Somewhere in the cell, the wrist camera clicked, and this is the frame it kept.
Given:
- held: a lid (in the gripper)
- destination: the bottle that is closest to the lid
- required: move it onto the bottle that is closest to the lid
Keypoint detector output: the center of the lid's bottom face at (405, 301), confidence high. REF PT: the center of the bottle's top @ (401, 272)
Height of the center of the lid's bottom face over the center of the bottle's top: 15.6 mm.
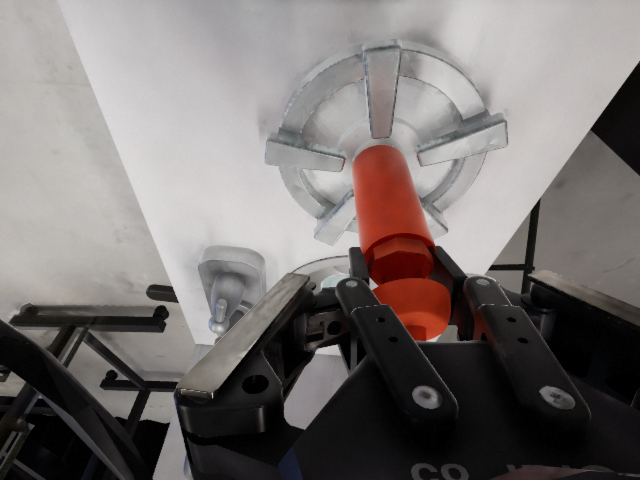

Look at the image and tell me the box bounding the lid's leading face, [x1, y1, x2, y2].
[363, 277, 449, 320]

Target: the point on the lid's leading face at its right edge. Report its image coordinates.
(449, 296)

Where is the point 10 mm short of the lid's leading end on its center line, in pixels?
(409, 323)

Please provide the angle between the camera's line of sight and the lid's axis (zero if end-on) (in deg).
61.1

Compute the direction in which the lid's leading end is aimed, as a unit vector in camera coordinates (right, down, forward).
[0.02, -0.77, 0.64]

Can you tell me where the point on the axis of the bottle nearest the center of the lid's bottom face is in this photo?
(405, 301)

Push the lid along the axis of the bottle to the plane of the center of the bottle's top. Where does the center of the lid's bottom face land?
(401, 271)

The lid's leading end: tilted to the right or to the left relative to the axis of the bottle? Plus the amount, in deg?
0.7 deg left

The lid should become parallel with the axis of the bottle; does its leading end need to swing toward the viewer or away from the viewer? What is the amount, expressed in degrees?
3.8 deg away

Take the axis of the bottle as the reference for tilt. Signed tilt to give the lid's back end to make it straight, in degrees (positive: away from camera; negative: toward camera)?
-3.8°
